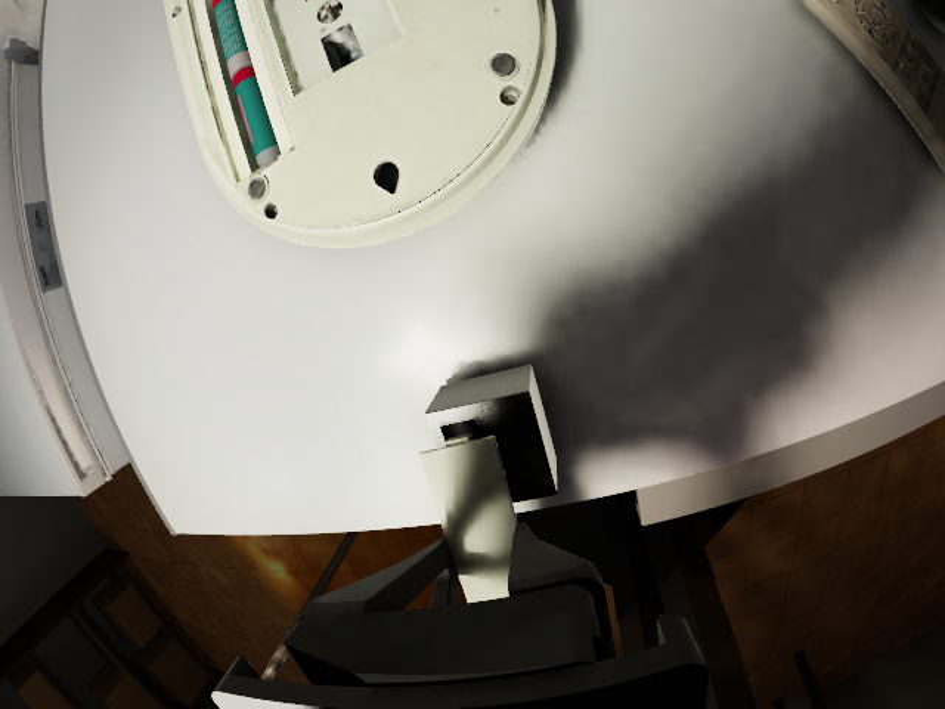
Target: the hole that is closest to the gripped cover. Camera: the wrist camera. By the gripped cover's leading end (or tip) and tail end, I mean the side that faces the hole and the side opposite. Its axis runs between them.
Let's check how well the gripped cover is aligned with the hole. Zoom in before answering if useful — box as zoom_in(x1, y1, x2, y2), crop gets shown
zoom_in(410, 380, 560, 530)
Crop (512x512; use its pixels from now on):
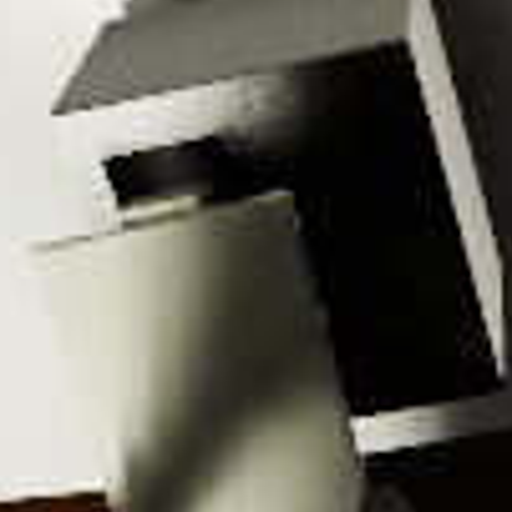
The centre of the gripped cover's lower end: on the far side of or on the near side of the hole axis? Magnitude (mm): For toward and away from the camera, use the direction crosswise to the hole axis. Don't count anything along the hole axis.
1.7 mm to the far side
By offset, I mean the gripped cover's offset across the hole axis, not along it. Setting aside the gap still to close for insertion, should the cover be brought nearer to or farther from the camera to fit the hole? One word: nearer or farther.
nearer
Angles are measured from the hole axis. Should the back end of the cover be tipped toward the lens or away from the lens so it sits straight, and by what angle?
Away from the lens, 12.7°
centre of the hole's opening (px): (173, 184)
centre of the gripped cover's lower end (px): (174, 202)
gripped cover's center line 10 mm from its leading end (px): (162, 228)
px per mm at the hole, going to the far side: 7.5
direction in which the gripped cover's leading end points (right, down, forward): [0.10, -0.09, 0.99]
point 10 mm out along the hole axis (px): (157, 226)
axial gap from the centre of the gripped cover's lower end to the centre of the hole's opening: 1.0 mm
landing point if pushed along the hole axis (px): (175, 198)
